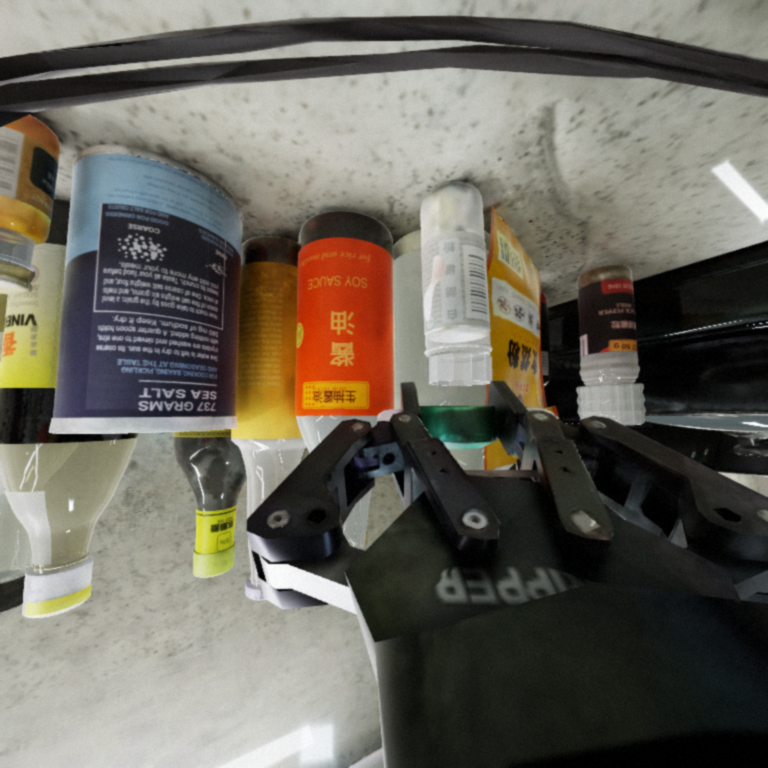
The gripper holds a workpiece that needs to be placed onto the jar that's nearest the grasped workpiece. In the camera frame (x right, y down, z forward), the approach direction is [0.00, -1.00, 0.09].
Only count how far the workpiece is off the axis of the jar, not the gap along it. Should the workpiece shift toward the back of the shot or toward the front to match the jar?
Toward the back

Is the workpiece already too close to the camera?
Yes

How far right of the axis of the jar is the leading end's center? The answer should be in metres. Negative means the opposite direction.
-0.0036

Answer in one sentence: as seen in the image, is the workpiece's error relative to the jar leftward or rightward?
Its error is leftward.

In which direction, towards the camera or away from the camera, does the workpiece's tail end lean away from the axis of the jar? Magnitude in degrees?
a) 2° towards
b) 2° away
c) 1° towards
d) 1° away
b
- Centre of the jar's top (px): (459, 383)
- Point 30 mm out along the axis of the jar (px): (460, 435)
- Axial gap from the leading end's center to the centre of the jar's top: 0.0137 m
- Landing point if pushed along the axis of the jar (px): (452, 379)
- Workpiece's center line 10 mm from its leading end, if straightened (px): (453, 425)
